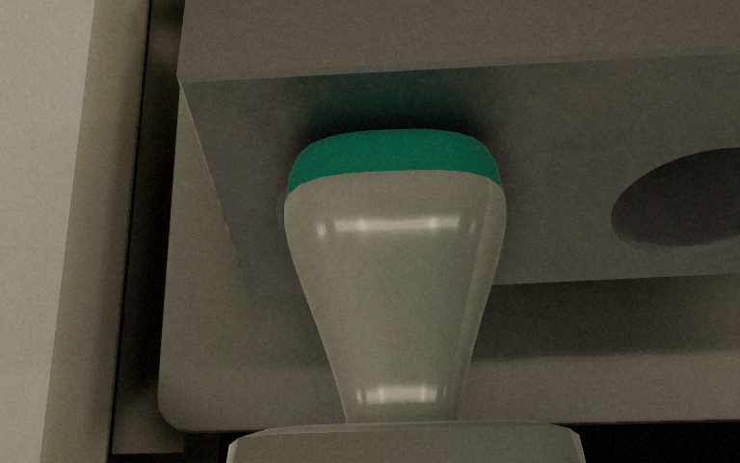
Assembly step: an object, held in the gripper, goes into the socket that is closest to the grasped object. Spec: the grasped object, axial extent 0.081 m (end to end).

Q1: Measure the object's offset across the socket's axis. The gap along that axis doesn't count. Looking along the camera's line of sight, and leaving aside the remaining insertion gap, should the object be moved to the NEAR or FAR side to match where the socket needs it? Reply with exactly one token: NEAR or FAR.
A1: FAR
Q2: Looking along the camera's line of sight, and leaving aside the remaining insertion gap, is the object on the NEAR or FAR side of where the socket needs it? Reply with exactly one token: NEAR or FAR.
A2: NEAR
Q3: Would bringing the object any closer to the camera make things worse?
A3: Yes
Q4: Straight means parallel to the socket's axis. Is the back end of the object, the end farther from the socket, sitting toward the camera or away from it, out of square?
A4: Away from it
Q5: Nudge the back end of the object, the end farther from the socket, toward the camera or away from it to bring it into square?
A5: Toward the camera
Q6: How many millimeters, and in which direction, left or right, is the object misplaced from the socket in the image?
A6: 1.8 mm, right
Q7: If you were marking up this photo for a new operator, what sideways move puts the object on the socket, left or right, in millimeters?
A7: Left, 1.8 mm
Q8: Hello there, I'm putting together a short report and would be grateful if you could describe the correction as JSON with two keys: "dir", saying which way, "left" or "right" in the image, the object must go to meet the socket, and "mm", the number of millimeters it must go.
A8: {"dir": "left", "mm": 1.8}
